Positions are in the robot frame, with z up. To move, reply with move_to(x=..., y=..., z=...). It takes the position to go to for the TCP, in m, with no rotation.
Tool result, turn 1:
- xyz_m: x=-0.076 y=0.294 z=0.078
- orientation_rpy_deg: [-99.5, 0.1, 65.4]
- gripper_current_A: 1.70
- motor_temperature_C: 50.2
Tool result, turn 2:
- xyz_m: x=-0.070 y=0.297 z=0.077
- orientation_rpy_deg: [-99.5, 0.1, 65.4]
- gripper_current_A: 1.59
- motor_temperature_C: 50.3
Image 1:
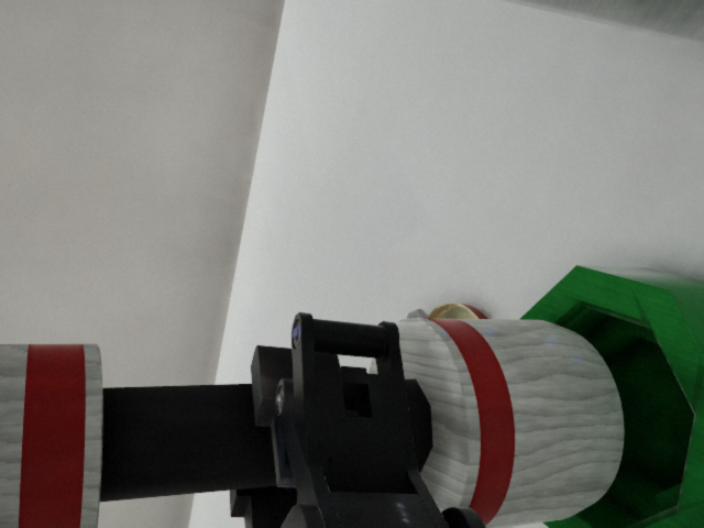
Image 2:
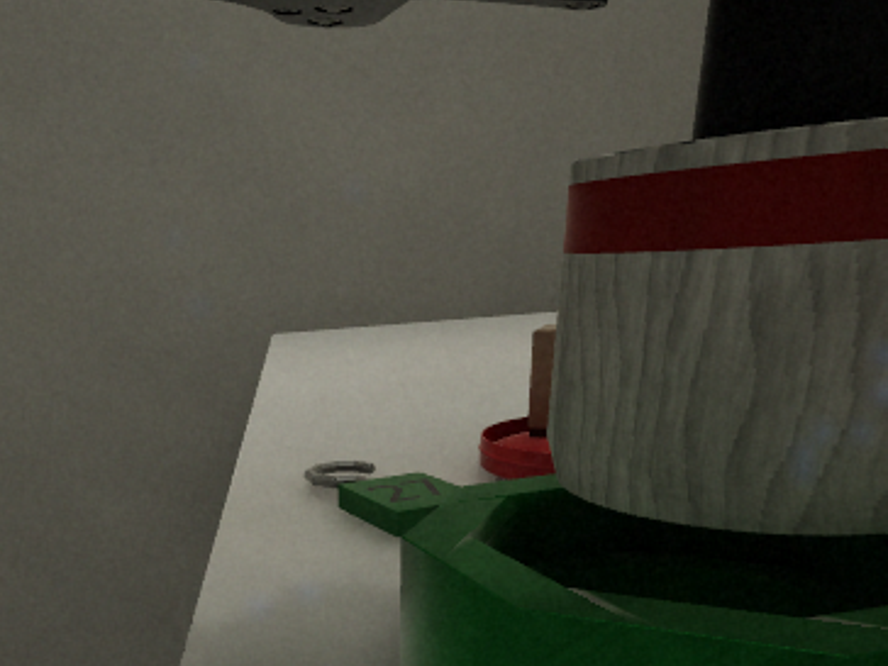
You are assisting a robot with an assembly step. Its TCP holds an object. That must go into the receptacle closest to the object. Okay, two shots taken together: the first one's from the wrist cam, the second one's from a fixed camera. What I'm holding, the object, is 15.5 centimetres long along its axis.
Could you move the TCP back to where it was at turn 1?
move_to(x=-0.076, y=0.294, z=0.078)
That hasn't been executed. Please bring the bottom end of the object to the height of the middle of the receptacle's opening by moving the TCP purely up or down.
move_to(x=-0.070, y=0.297, z=0.072)
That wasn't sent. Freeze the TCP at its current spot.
move_to(x=-0.070, y=0.297, z=0.077)
